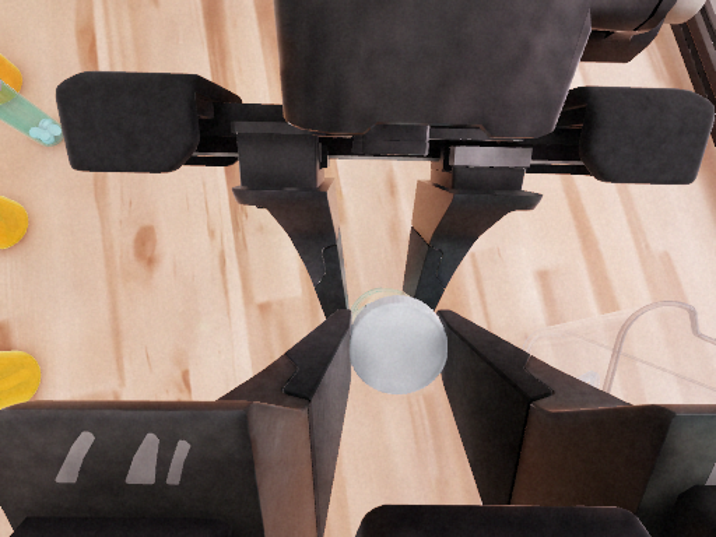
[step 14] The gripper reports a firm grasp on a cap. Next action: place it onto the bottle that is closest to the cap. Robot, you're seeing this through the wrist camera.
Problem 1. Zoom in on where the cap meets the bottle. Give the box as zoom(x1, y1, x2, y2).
zoom(320, 240, 500, 420)
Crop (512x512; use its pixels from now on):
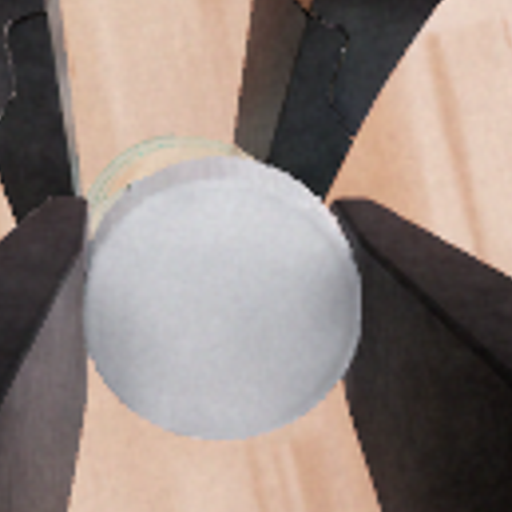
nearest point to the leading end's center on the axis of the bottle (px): (203, 242)
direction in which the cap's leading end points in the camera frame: [0.03, -0.22, 0.98]
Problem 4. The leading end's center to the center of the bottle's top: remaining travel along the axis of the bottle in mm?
Can't tell exactly from nearly end-on: probably 5 to 18 mm. A side view would help.
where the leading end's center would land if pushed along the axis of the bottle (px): (203, 281)
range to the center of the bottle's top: 11.1 cm
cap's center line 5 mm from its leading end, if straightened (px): (224, 286)
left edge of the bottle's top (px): (84, 243)
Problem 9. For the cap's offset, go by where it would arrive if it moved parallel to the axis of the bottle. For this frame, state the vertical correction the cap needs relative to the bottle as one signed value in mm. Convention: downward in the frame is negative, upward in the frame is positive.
+4 mm
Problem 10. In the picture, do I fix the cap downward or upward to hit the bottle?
Fix it upward in the picture.
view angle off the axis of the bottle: 7 degrees
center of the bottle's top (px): (192, 243)
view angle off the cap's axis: 24 degrees
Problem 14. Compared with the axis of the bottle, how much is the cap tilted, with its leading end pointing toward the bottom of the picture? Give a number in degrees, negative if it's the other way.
-22
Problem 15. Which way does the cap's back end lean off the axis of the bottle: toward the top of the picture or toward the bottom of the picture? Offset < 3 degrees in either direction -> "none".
down
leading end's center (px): (216, 284)
